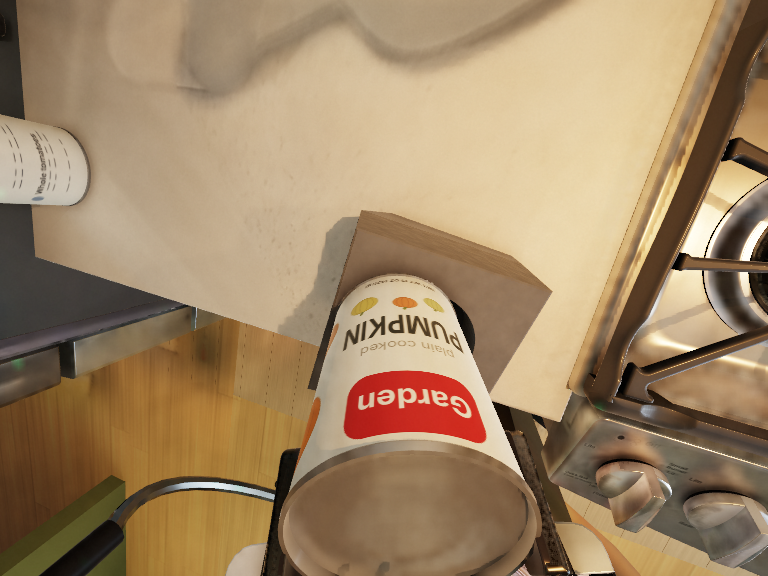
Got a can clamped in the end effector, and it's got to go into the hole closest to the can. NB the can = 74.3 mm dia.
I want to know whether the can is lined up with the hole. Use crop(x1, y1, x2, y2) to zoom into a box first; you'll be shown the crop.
crop(160, 156, 580, 576)
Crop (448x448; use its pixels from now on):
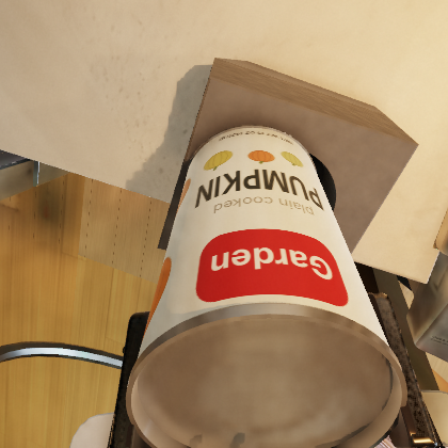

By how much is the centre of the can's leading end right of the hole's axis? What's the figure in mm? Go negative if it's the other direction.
-11

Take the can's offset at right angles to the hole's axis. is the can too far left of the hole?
yes

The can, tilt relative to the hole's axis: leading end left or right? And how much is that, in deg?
0°

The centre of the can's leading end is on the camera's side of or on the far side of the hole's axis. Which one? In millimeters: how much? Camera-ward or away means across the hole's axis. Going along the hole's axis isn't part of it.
Camera's side, 15 mm
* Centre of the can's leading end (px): (250, 184)
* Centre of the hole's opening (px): (272, 201)
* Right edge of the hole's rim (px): (336, 194)
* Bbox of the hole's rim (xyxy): [209, 144, 335, 250]
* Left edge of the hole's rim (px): (209, 209)
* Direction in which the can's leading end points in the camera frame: [0.00, -0.42, 0.91]
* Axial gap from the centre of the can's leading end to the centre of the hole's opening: 3 mm
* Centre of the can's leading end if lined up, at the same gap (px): (272, 204)
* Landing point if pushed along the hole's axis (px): (250, 182)
